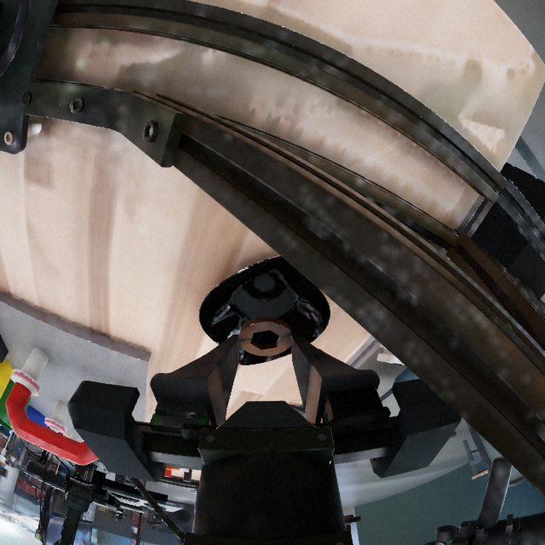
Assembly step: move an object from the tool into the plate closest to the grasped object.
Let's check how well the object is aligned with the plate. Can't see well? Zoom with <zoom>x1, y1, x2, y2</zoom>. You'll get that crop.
<zoom>110, 130, 370, 390</zoom>
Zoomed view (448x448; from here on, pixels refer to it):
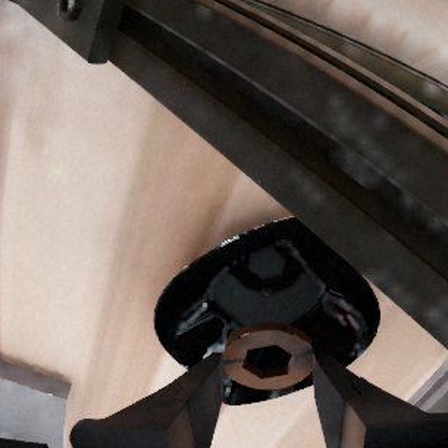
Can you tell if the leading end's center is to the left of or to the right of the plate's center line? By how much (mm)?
0.6 mm right
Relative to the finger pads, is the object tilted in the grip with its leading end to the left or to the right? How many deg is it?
Hard to tell from this view: somewhere between 21.0° left and 7.0° right. A closer look or another angle would help.
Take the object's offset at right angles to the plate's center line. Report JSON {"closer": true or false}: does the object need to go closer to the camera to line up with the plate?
{"closer": true}
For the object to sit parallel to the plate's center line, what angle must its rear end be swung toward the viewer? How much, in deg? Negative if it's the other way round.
0.2
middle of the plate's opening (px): (266, 328)
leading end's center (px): (268, 353)
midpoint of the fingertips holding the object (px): (268, 357)
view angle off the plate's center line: 45.9°
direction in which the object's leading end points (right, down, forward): [-0.03, -0.59, 0.81]
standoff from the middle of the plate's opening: 6.6 mm
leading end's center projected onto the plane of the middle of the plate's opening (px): (268, 341)
